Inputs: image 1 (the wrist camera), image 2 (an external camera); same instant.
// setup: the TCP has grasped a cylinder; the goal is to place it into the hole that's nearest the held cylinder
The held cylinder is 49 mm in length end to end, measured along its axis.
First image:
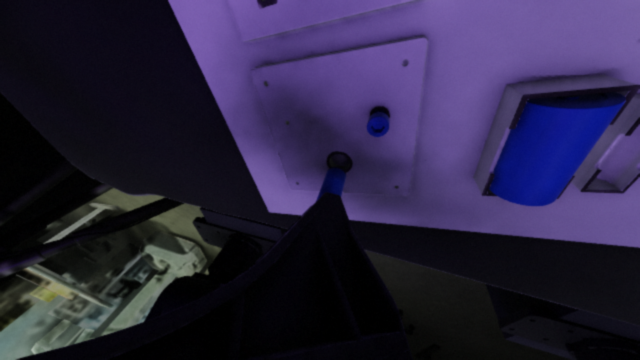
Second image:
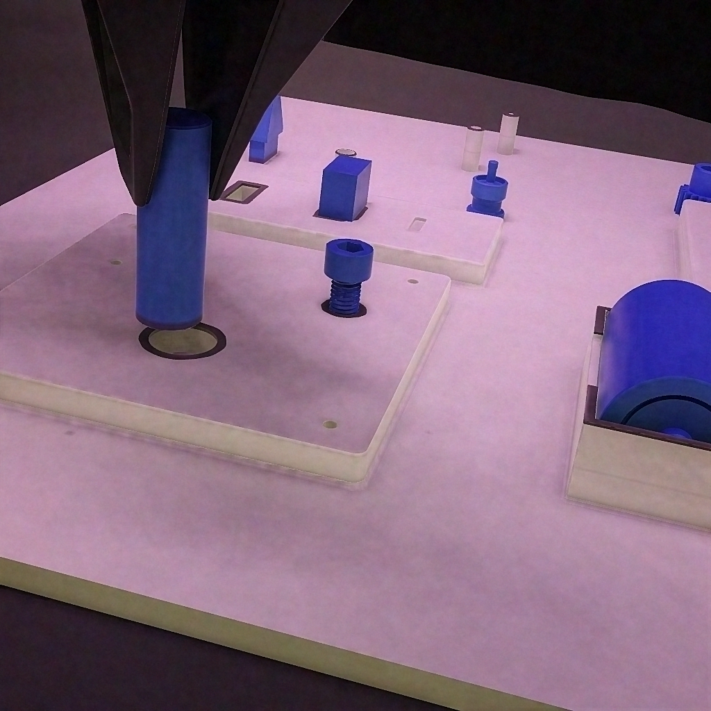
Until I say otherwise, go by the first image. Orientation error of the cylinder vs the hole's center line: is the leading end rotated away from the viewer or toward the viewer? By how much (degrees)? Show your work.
Leading end at (336, 174)
20 mm back along its center line: (331, 190)
If it were straight, that would be at (330, 190)
The difference has a component of 0.2 px away from the viewer
At about 0.97 px/mm, that's 0.2 / 0.97 = 0.2 mm
Its rear end leans asin(0.2 / 20) = 1° that way, so its leading end points toward the viewer
Answer: 1 deg toward
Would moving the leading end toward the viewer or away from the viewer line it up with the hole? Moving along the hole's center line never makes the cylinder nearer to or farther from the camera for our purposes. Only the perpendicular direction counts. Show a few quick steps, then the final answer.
The first image: leading end at (336, 174), hole at (339, 163)
The second image: leading end at (169, 316), hole at (183, 339)
Let g be the gap along the axis, d the offset away from the first image's camera, and s the offset to the right in the first image
s ≈ 0.9 mm
In the first image it looks 9.5 mm out along the axis: 0.58 g + 0.81 d = 9.5
In the second image it looks 5.4 mm out along the axis: 0.89 g - 0.31 d - 0.32 s = 5.4
Solving: g = 8.4 mm, d = 5.7 mm
Answer: Toward
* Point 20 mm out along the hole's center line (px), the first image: (334, 177)
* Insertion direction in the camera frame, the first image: [0.27, -0.61, 0.74]
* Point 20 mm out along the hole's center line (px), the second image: (185, 265)
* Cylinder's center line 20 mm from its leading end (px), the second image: (171, 240)
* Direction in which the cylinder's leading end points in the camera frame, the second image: [-0.12, 0.87, 0.47]
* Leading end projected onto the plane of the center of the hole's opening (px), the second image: (168, 347)
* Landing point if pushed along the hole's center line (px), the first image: (338, 168)
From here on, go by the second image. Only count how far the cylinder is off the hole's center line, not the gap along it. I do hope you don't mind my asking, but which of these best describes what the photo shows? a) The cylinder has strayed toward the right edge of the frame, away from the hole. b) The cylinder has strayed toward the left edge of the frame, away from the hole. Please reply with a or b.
b
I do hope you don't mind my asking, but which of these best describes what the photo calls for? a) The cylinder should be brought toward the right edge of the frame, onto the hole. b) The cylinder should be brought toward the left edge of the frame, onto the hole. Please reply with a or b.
a
